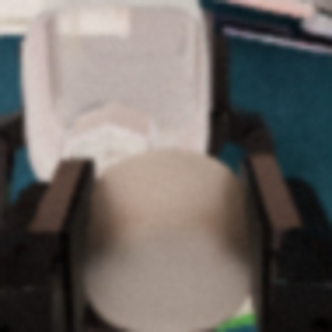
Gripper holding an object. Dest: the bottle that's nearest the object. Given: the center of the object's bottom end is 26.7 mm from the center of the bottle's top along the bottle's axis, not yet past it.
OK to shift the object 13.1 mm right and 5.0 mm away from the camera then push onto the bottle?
No. That move goes the wrong way. Tilt the object's tail end 18.0° towards the camera, pivoting on its leading end. Move the object 13.1 mm left and 5.0 mm away from the camera. Then push it straight on.
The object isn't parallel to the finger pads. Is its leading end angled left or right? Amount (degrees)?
Right, 0.1°
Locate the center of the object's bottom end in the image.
(168, 208)
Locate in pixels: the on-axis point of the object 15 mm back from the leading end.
(168, 263)
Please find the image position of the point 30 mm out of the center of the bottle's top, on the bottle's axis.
(102, 235)
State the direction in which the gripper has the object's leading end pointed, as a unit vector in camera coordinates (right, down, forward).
[-0.05, -0.58, 0.82]
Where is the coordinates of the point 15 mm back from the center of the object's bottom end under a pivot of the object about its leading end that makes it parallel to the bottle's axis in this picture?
(169, 243)
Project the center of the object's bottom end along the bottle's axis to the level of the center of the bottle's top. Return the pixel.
(166, 159)
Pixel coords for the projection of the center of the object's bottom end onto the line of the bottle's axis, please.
(103, 227)
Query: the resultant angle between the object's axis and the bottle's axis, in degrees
18.0°
